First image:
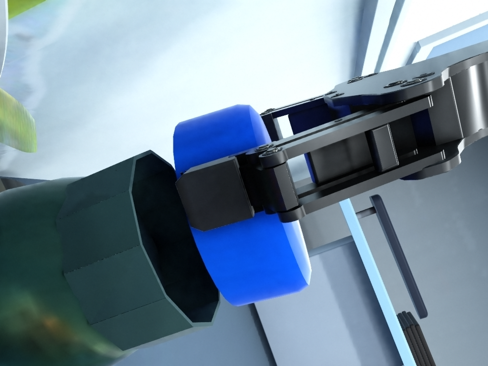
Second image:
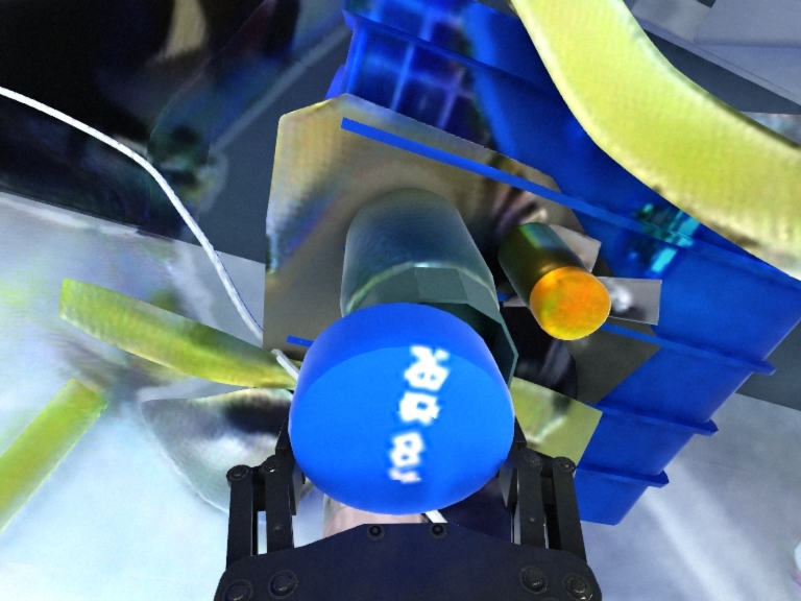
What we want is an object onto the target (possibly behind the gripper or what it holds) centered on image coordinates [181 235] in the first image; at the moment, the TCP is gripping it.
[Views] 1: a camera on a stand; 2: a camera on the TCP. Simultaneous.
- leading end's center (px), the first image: (212, 212)
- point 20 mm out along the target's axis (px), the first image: (231, 216)
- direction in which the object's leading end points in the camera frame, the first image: [-0.94, 0.30, 0.13]
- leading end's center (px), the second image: (398, 389)
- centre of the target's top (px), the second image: (433, 370)
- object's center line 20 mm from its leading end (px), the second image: (400, 426)
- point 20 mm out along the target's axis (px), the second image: (441, 406)
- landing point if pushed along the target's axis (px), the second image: (396, 372)
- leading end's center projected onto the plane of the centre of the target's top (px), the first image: (189, 221)
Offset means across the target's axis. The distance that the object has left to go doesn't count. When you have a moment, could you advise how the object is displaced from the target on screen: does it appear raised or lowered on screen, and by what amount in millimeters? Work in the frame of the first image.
Raised, 4.0 mm
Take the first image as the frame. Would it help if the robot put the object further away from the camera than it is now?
No
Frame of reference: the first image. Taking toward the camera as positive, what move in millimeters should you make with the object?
14.1 mm
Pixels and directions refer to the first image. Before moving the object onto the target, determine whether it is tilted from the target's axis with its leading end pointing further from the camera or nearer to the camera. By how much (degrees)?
3° nearer
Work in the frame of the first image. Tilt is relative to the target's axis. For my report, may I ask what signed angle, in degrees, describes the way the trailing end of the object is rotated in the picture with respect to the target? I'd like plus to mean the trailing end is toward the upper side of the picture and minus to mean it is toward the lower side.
-4°
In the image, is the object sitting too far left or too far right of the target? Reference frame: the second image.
Left
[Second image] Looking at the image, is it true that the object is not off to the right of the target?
Yes
